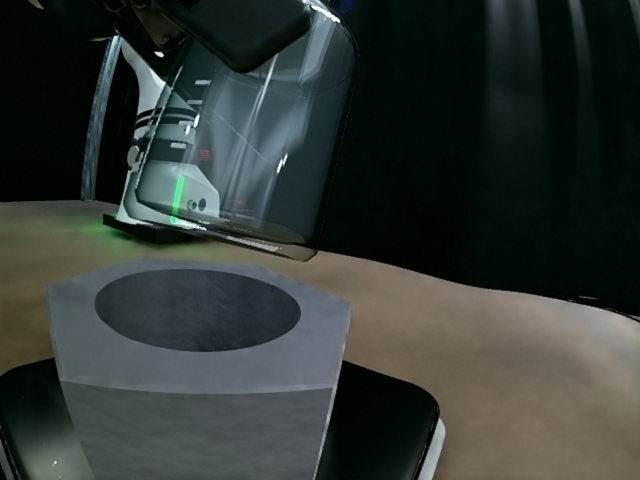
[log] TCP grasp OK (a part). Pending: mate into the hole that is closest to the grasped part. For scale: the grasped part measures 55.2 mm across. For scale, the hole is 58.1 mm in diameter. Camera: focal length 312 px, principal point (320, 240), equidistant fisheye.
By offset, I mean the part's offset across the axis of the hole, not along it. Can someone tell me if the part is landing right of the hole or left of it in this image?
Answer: It's landing right of it.
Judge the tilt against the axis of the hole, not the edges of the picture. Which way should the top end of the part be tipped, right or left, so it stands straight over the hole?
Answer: It should be tipped left.
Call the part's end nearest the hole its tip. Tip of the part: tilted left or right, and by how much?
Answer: Left by 10°
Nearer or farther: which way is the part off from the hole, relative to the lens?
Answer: Farther
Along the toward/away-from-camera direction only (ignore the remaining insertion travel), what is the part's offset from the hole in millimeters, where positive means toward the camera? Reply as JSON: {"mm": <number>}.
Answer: {"mm": -1.9}
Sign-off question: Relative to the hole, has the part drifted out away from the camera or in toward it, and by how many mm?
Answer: Out away from the camera, 1.9 mm
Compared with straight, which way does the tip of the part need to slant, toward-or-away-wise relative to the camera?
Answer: Away from the camera
